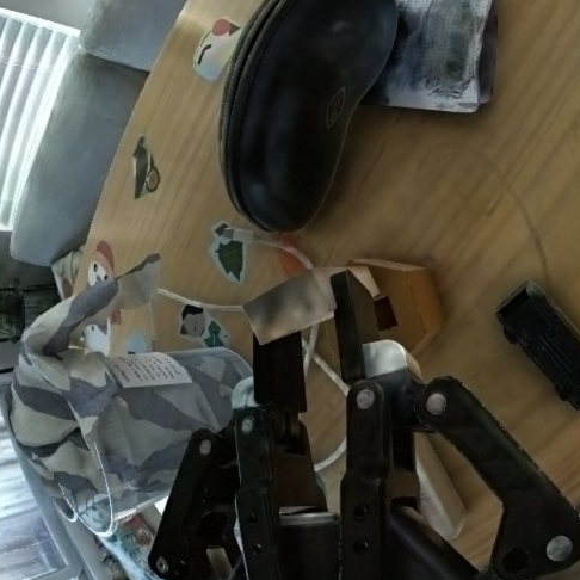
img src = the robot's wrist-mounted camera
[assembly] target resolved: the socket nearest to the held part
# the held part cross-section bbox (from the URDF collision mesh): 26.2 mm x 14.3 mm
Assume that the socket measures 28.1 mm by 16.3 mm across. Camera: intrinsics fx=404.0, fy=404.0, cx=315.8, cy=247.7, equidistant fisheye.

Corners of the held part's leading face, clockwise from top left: [320, 290], [366, 265], [380, 292], [333, 317]

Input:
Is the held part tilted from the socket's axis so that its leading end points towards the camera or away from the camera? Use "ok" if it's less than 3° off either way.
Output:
Away

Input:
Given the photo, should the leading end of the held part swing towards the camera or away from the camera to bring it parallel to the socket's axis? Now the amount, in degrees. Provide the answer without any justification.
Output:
Towards, 14°
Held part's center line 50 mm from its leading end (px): [312, 301]
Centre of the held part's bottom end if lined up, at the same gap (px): [361, 320]
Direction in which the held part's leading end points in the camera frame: [0.35, 0.04, 0.94]
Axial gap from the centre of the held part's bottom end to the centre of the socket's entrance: 6 mm

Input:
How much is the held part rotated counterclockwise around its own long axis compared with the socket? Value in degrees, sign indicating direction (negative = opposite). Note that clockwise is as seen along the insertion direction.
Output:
8

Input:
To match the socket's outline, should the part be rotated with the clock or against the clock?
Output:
with

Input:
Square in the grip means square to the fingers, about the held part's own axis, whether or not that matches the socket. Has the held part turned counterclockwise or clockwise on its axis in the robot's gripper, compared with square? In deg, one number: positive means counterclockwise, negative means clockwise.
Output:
8
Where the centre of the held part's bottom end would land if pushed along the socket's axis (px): [356, 290]
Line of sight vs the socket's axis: 28°
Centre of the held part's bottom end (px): [350, 291]
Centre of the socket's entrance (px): [367, 318]

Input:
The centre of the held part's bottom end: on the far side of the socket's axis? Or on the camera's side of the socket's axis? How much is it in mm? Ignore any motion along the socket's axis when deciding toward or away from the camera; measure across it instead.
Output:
Far side, 3 mm

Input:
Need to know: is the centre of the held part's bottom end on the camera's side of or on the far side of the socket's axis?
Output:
Far side
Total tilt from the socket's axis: 14°
